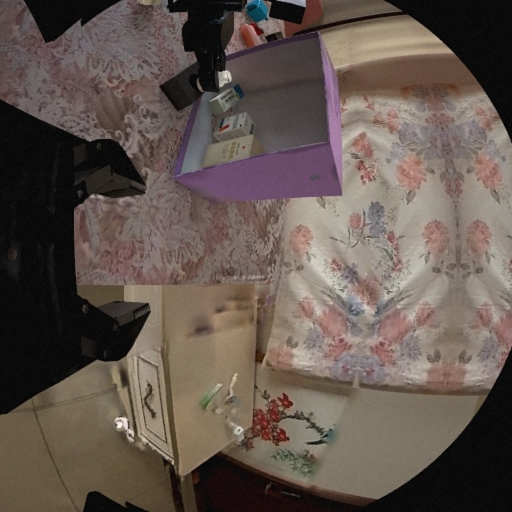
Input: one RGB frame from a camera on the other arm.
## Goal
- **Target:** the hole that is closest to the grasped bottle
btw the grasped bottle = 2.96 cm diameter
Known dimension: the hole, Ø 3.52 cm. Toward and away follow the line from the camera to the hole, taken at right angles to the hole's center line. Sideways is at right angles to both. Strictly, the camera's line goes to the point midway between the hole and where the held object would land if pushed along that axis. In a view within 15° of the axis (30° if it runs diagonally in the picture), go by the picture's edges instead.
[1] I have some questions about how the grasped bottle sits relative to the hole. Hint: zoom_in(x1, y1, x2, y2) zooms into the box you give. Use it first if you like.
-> zoom_in(140, 30, 240, 130)
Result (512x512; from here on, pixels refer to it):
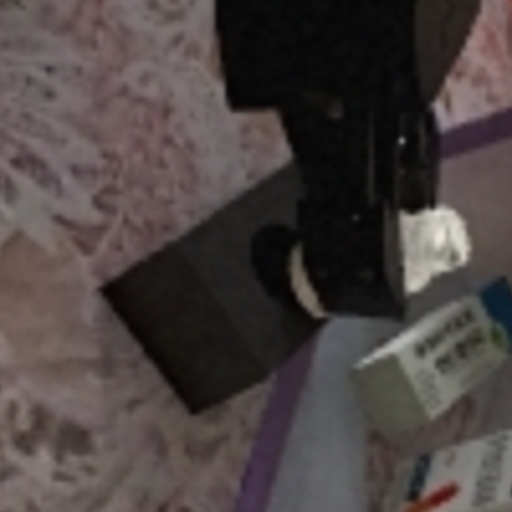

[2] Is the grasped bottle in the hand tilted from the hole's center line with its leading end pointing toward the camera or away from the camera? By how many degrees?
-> 4° toward

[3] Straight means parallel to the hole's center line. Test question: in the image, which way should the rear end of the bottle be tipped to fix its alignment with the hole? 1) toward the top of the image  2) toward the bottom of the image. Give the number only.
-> 1

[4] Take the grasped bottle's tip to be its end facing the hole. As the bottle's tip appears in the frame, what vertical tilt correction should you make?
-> Tip tilted down

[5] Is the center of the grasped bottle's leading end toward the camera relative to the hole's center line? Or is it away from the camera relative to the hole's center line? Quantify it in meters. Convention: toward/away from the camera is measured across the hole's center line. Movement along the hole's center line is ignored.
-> Hard to tell from this view: somewhere between 0.0010 m away and 0.0140 m away. A closer look or another angle would help.

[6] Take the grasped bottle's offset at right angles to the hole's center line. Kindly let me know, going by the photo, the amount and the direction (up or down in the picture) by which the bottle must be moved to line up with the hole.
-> Up, 8.7 mm
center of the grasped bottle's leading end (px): (312, 280)
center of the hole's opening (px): (287, 266)
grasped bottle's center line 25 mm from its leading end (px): (373, 260)
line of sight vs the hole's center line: 54°
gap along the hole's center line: 0.0034 m
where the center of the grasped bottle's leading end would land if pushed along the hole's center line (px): (304, 284)
